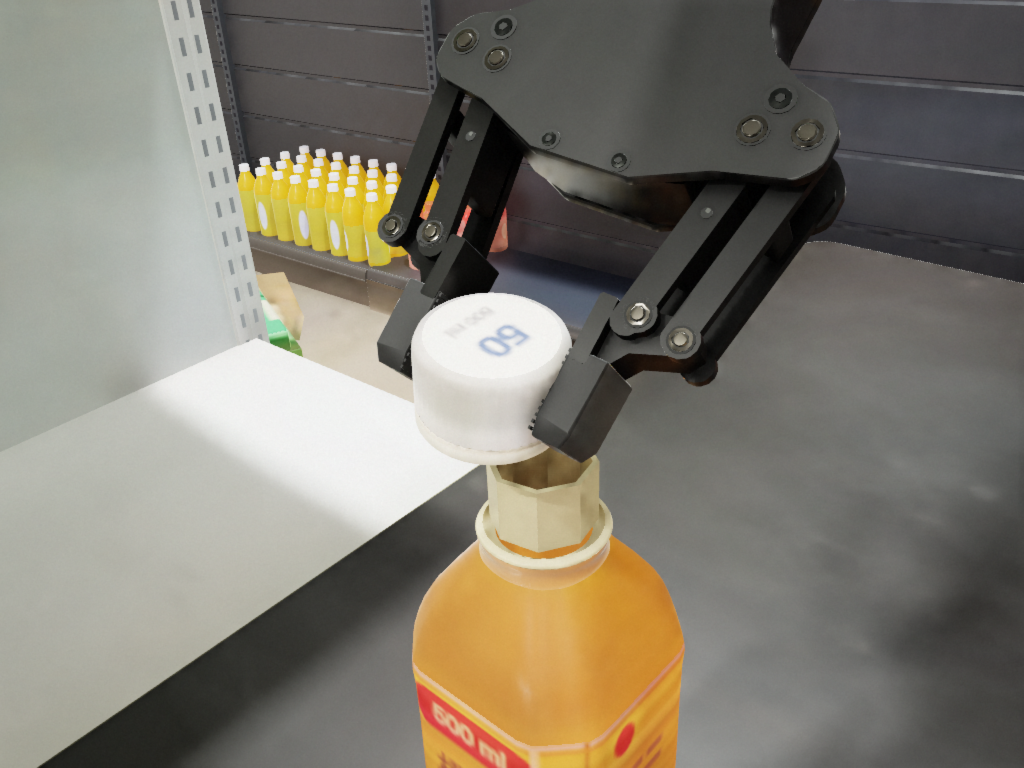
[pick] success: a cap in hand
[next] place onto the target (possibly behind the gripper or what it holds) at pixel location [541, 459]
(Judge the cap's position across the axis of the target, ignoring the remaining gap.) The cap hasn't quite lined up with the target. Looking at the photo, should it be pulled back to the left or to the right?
It should be pulled back to the right.
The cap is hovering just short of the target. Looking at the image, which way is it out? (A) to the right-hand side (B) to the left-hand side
B
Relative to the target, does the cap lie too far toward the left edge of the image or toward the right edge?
It lies too far toward the left edge.
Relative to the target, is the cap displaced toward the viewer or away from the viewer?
Toward the viewer
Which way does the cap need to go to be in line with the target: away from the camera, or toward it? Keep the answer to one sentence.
It needs to go away from the camera.
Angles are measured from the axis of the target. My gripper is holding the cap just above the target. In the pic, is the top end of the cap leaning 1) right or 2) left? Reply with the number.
1
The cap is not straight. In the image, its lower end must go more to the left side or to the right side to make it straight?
right
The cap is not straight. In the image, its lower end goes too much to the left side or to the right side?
left
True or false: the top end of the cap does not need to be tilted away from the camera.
False
